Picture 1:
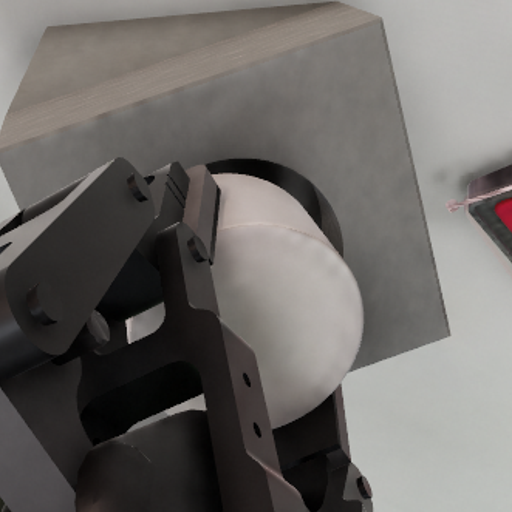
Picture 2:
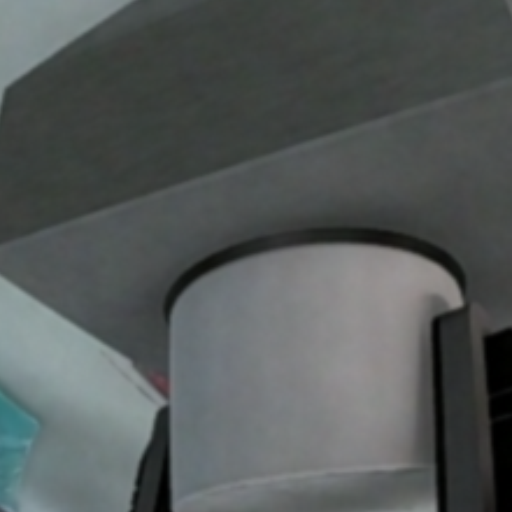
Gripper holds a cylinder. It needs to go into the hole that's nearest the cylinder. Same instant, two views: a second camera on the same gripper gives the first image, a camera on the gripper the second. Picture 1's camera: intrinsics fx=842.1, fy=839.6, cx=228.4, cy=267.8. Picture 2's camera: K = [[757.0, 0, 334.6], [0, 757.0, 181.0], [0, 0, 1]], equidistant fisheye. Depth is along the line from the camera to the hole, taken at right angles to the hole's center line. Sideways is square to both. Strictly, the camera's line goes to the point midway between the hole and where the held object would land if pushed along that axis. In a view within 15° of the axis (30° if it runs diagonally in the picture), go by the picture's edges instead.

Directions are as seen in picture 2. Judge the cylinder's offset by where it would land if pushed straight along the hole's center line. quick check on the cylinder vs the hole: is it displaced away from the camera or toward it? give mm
toward the camera, 5 mm
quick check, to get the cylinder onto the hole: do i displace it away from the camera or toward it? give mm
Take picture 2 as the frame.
away from the camera, 5 mm
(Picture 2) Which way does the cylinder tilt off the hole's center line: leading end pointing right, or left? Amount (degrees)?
Right, 1 degree
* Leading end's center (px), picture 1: [221, 270]
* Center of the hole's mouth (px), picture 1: [237, 264]
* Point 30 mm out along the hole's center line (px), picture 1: [259, 313]
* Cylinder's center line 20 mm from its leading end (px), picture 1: [235, 302]
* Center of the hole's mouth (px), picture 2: [316, 310]
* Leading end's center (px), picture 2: [316, 314]
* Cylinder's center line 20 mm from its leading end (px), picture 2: [325, 416]
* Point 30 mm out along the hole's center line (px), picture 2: [332, 459]
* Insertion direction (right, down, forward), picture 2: [-0.11, -0.80, 0.59]
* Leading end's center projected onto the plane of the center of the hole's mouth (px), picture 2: [314, 299]
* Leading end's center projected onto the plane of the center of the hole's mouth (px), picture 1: [219, 265]
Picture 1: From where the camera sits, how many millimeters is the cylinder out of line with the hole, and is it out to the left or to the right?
4 mm, to the left
